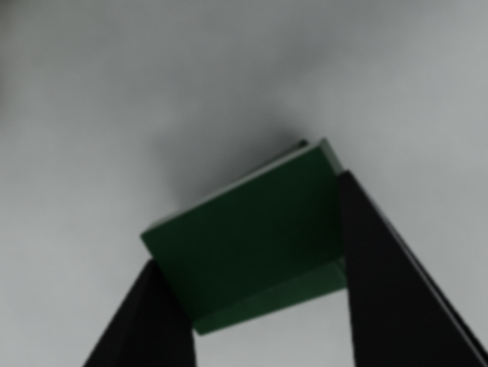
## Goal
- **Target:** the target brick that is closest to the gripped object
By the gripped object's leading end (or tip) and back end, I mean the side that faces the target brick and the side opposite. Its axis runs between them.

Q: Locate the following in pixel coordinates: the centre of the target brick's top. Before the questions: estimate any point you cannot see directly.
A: (246, 279)
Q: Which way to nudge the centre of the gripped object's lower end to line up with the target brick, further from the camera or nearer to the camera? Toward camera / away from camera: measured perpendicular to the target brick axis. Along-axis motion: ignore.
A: Further
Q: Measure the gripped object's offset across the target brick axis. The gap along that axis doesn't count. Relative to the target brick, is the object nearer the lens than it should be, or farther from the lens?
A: Nearer
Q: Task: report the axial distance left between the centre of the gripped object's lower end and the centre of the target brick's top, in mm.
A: 6.6 mm
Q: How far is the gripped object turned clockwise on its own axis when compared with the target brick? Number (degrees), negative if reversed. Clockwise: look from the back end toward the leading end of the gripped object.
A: -1
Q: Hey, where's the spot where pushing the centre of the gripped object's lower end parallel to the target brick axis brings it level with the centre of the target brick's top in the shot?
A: (268, 209)
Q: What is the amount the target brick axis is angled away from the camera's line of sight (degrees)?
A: 41°
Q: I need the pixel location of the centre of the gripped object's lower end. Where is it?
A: (260, 227)
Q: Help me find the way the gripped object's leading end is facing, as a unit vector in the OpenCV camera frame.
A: [0.29, -0.29, 0.91]
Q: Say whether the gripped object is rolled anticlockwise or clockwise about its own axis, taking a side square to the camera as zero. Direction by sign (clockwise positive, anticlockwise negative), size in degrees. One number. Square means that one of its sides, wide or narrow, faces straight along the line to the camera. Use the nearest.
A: 29
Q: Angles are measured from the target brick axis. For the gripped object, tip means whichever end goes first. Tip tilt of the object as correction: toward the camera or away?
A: As correction, the tip should be tilted 12° toward the camera.
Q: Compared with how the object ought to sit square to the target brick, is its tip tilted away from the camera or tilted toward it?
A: Away from the camera
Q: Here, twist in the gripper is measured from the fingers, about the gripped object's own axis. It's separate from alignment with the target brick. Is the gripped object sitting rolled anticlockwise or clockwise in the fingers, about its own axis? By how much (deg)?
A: Anticlockwise, 1°
